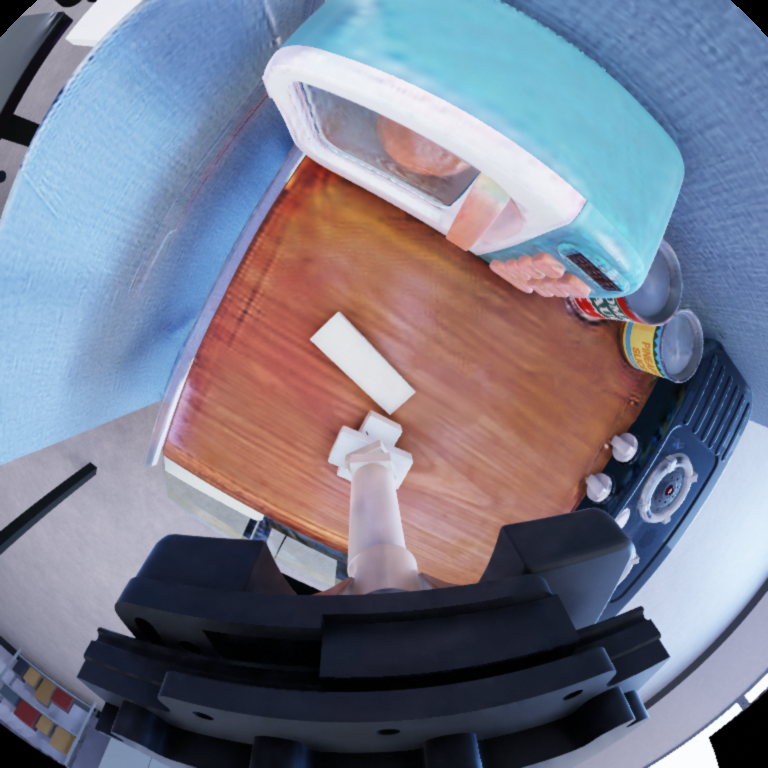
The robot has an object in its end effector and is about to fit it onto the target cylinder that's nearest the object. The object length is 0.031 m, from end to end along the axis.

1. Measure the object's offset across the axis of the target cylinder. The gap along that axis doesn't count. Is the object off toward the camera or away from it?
toward

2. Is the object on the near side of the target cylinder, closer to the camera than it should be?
Yes

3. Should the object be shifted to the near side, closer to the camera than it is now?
No

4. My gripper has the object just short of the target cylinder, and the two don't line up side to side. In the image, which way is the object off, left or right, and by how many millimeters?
Right, 3.5 mm

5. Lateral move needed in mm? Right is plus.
-3.5 mm

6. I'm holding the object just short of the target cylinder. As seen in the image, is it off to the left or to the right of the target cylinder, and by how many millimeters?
To the right, 3.5 mm

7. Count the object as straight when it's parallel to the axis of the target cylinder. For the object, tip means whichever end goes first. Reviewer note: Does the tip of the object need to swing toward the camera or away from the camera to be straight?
The tip needs to swing 3.7° toward the camera.

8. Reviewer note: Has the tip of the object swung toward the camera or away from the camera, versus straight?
The tip has swung 3.7° away from the camera.

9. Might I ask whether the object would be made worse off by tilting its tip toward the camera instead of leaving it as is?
No
